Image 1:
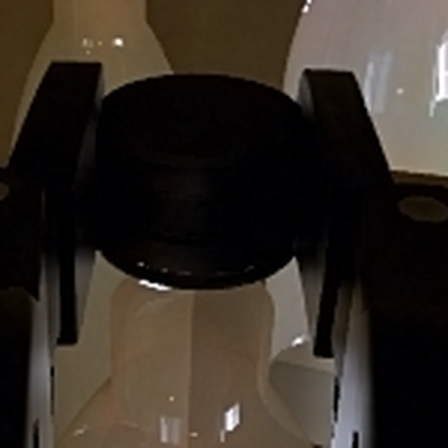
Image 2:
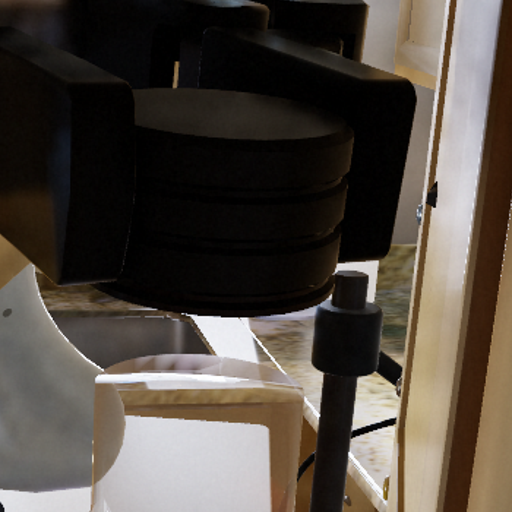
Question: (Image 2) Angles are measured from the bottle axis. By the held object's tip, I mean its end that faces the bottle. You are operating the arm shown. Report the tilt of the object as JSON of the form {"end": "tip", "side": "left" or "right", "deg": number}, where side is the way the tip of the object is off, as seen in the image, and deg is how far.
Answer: {"end": "tip", "side": "left", "deg": 2}
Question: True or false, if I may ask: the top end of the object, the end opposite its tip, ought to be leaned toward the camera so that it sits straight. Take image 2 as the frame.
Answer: False
